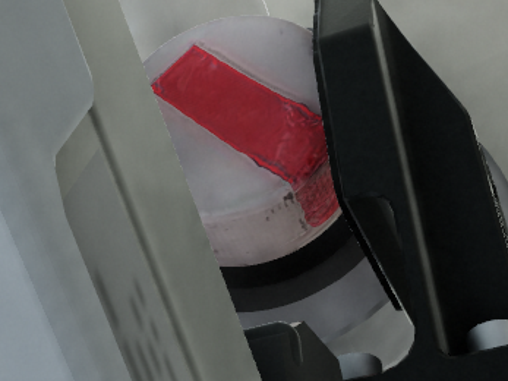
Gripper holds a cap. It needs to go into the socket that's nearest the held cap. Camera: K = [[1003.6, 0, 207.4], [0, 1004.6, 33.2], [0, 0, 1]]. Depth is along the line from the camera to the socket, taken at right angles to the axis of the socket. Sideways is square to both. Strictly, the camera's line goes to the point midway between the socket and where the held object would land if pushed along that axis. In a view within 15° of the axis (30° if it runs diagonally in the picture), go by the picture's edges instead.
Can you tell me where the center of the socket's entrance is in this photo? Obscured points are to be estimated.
x=255, y=173

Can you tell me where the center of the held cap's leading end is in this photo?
x=248, y=158

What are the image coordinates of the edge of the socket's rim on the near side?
x=306, y=272

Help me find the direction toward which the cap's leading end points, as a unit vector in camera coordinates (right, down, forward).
[0.31, 0.63, 0.71]

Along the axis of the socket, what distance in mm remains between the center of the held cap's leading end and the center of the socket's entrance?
7.7 mm

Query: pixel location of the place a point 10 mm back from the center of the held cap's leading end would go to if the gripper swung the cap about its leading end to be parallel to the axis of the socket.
x=230, y=124

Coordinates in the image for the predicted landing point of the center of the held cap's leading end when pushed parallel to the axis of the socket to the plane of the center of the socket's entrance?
x=260, y=182

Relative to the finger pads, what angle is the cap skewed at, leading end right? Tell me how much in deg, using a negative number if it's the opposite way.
-3

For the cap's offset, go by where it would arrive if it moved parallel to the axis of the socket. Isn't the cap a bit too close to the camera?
Yes

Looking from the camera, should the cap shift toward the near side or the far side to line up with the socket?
Far side

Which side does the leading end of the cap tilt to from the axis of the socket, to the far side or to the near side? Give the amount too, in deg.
near side, 1 degree

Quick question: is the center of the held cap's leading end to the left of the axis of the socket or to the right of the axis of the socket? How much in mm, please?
right, 0.1 mm
